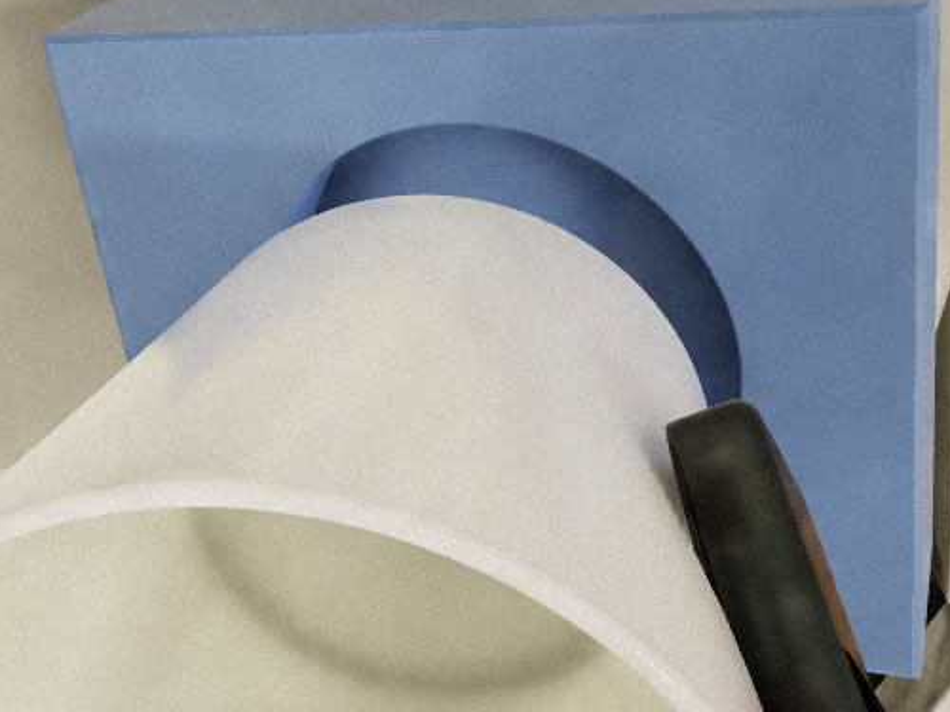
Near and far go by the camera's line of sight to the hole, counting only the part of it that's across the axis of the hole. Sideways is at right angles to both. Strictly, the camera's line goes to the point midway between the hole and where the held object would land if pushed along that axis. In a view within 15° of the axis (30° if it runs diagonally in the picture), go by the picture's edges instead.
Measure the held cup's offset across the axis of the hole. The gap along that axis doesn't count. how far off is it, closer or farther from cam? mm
closer, 4 mm

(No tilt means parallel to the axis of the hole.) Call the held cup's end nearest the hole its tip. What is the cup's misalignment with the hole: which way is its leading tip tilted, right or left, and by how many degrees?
Left, 6 degrees

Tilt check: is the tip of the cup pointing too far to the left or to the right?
left

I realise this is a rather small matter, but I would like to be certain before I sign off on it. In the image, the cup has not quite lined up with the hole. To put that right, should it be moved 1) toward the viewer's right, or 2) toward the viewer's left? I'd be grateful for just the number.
2

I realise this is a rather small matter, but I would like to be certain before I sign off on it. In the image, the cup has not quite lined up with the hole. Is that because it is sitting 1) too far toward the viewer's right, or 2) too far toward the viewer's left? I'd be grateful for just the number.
1

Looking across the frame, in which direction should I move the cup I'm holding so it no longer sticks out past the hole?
To the left.

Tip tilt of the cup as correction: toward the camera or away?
As correction, the tip should be tilted 15° toward the camera.

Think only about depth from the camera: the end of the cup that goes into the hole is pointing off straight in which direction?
Away from the camera

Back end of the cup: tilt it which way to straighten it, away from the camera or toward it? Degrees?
Away from the camera, 15°
